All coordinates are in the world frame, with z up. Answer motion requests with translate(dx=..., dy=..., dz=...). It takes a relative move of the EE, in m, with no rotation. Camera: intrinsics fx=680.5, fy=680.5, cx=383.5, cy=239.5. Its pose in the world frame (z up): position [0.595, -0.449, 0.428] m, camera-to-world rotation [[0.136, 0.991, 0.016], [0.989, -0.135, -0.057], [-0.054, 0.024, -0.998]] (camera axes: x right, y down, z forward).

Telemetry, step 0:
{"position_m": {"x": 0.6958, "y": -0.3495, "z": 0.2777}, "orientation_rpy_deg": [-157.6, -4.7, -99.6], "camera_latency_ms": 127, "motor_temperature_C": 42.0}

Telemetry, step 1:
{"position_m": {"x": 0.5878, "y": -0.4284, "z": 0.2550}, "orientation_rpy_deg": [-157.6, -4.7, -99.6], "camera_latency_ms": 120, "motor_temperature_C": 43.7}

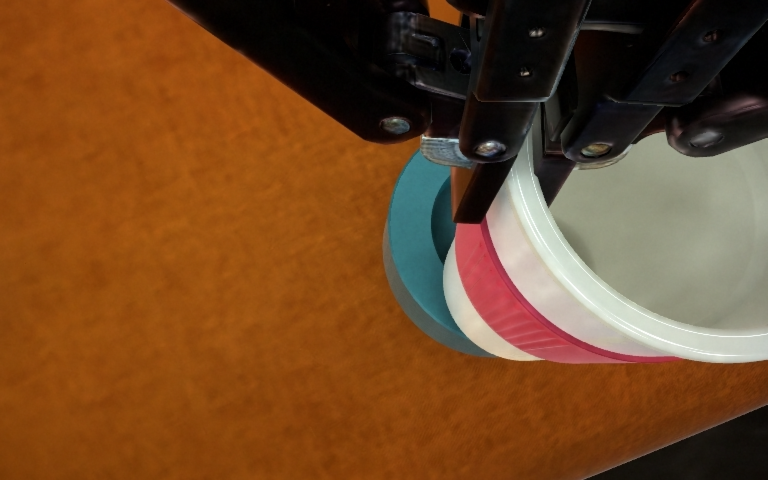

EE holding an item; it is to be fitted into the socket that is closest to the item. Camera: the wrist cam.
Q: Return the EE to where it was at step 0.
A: translate(dx=0.1080, dy=0.0789, dz=0.0227)
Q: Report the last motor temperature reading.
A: 43.7 C
